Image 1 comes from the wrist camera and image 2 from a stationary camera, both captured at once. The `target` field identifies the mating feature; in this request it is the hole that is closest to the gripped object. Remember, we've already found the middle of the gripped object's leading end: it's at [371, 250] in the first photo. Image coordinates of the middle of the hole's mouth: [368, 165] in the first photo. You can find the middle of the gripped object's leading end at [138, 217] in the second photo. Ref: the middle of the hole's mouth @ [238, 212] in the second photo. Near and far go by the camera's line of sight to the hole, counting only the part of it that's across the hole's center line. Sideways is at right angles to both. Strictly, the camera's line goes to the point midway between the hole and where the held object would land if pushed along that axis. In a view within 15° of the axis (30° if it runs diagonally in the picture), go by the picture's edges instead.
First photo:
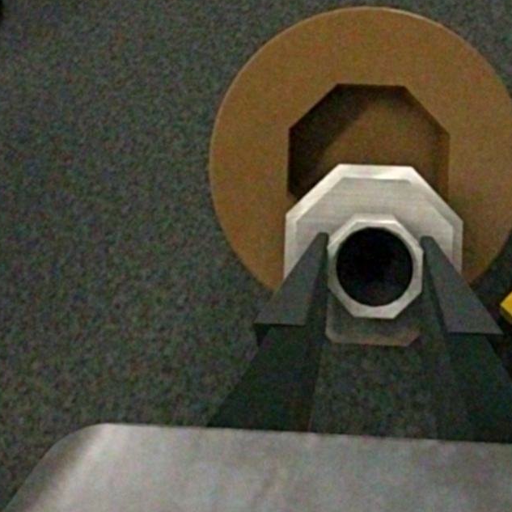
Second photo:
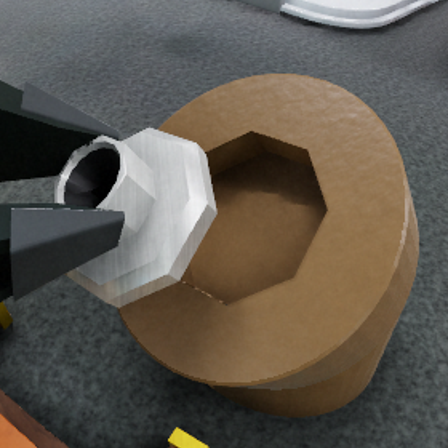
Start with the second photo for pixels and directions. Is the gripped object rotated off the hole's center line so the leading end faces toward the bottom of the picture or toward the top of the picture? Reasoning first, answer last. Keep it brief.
Leading end at [138, 217]
20 mm back along its center line: [94, 183]
If it were straight, that would be at [92, 189]
The difference has a component of 5.8 px toward the top of the picture
At about 4.23 px/mm, that's 5.8 / 4.23 = 1.4 mm
Its rear end leans asin(1.4 / 20) = 4° that way, so its leading end points toward the bottom of the picture
Answer: Down
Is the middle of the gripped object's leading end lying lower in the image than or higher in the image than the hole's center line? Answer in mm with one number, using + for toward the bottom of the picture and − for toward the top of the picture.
17.5
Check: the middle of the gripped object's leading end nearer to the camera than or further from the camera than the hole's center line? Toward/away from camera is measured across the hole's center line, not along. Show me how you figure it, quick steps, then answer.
Leading end at [138, 217], hole at [238, 212]
Gap along the axis ≈ 20.6 mm
Pushed straight in, it lands at [176, 240]
Its miss has a component of 35.1 px further from the camera
Scale that way ≈ 2.72 px/mm
Offset = 35.1 / 2.72 = 12.9 mm
Answer: Further
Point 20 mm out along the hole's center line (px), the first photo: [374, 170]
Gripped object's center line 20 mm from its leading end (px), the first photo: [374, 266]
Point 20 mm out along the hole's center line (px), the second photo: [207, 185]
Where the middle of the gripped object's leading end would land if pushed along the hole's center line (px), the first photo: [365, 234]
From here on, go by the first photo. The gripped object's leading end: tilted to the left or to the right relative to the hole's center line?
Right
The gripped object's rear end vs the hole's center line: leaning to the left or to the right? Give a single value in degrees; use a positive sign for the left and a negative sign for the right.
4
